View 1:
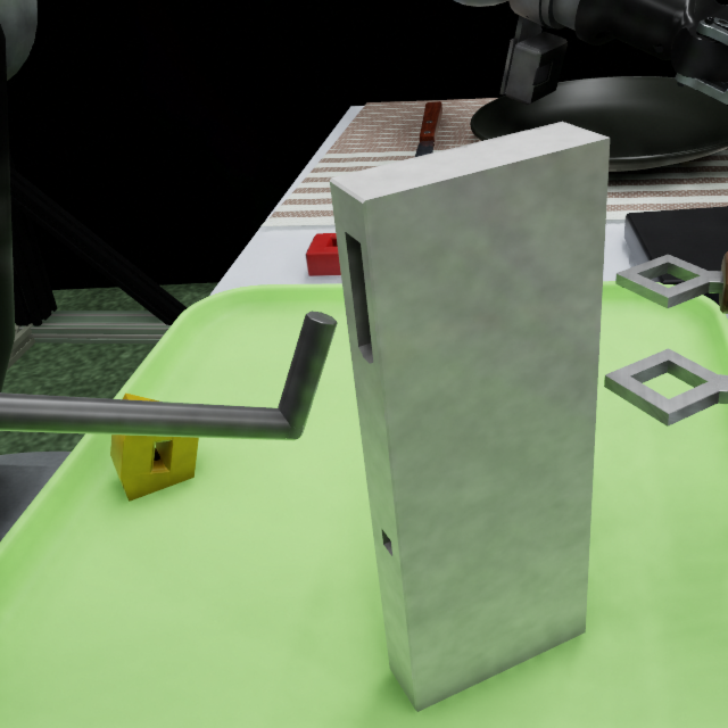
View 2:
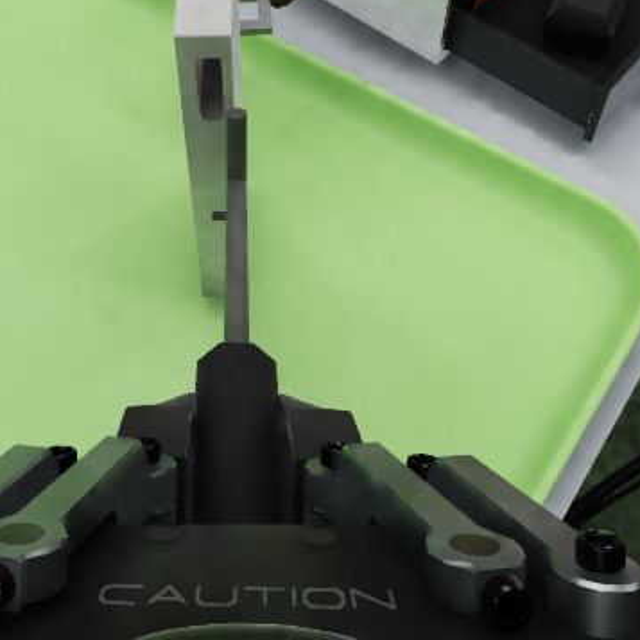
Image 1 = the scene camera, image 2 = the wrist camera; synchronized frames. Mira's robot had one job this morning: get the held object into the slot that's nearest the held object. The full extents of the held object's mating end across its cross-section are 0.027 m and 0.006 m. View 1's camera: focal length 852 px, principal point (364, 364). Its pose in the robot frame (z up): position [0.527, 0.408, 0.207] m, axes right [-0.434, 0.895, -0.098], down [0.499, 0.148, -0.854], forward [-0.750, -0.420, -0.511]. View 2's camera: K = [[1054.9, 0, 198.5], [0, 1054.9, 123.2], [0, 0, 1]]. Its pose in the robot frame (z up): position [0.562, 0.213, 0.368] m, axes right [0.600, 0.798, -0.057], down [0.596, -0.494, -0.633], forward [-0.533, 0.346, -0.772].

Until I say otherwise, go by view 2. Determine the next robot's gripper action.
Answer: Tilt the held object's back end 25 deg away from the viewer, pivoting on its leading end. Move the held object 9 mm to the left and 9 mm toward the viewer. Then guide it straight in.
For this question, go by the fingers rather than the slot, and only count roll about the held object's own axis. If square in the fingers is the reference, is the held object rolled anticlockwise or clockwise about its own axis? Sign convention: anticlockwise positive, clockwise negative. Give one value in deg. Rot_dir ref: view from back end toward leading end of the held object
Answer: +1
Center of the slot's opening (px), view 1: (359, 301)
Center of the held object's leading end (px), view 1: (316, 379)
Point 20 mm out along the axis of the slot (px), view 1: (269, 328)
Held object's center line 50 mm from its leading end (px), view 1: (58, 360)
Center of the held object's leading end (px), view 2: (236, 148)
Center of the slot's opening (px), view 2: (210, 90)
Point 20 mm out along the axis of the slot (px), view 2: (207, 142)
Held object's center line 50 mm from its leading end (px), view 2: (236, 238)
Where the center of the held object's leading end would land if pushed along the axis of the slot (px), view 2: (237, 111)
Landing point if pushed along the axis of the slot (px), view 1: (380, 359)
